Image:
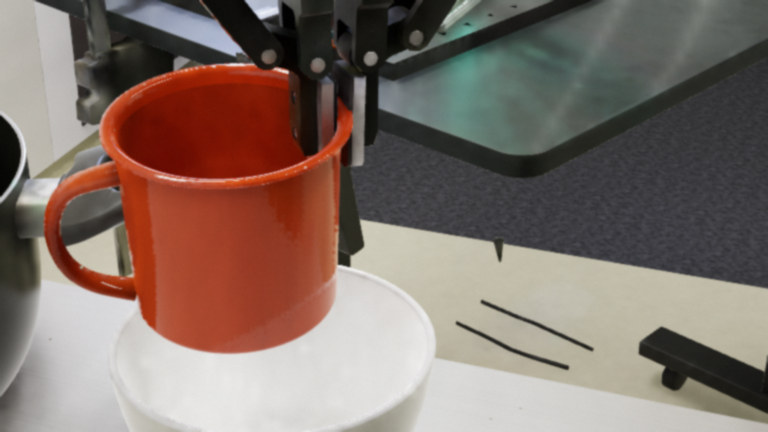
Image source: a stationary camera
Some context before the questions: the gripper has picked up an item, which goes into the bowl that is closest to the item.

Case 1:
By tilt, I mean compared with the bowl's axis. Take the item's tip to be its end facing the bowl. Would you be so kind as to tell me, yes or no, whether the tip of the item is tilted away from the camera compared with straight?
Yes

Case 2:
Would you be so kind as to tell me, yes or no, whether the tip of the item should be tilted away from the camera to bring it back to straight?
No

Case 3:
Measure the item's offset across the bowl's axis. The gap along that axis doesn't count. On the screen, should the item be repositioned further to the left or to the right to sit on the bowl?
It should be repositioned further to the right.

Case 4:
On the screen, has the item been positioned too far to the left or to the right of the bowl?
It has been positioned too far to the left.

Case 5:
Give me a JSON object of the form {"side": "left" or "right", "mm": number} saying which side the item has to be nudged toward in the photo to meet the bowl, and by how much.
{"side": "right", "mm": 13}

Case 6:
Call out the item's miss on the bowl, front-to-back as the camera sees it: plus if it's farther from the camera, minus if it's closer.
+3 mm

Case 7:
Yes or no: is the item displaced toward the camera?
No

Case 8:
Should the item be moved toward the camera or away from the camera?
toward the camera
